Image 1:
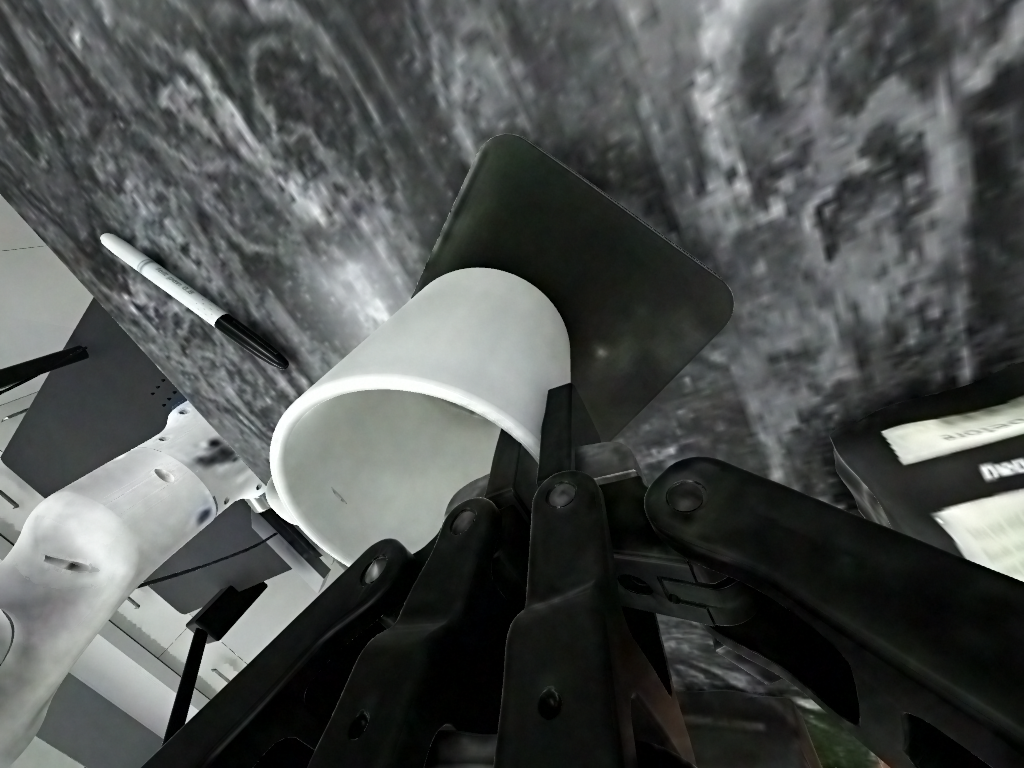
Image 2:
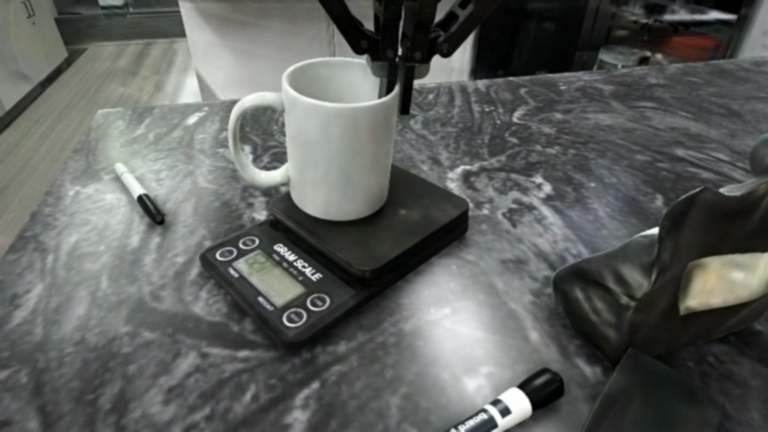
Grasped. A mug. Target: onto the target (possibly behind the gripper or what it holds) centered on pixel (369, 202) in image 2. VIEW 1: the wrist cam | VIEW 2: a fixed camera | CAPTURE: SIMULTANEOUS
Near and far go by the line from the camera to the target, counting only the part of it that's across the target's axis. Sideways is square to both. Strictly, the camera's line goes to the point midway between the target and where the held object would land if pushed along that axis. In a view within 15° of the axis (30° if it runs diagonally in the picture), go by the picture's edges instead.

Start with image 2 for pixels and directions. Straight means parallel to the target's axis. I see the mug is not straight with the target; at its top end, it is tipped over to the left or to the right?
It is tipped to the right.
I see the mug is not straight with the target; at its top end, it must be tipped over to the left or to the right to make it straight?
It must be tipped to the left.
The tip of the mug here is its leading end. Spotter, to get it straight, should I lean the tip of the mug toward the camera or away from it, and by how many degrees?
Toward the camera, 5°
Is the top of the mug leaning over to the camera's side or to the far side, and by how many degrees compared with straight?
To the camera's side, 5 degrees.
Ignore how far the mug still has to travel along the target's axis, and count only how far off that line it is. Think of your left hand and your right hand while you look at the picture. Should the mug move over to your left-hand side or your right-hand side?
It should move over to the right-hand side.
